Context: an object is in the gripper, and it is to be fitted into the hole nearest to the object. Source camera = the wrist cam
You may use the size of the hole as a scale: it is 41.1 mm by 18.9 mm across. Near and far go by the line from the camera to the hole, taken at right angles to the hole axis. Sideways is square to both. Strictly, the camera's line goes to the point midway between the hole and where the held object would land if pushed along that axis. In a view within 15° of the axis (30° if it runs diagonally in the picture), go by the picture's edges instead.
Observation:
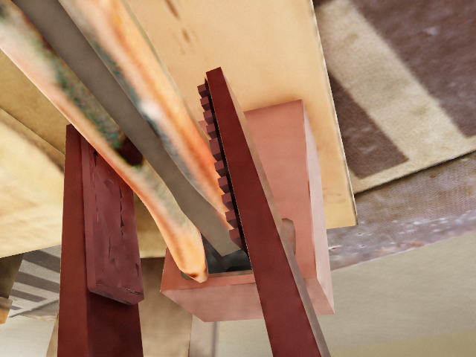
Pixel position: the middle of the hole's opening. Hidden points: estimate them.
(236,249)
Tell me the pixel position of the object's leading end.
(234,247)
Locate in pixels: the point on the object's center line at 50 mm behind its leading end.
(185,181)
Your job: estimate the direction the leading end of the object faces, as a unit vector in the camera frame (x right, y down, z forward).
[0.29, 0.54, 0.79]
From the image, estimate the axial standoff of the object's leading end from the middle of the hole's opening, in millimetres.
2.1 mm
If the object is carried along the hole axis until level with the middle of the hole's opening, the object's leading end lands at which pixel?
(235,249)
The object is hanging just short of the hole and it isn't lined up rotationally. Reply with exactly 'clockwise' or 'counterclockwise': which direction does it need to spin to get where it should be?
clockwise
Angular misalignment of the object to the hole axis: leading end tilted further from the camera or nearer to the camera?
Further
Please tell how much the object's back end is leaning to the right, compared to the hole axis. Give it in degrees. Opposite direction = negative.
1
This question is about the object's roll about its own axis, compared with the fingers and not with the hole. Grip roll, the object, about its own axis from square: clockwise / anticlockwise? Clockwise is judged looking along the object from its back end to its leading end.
Anticlockwise
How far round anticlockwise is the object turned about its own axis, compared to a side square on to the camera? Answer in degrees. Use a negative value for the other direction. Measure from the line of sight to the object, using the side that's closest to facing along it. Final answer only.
-17
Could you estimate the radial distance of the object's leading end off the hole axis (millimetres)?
0.3 mm
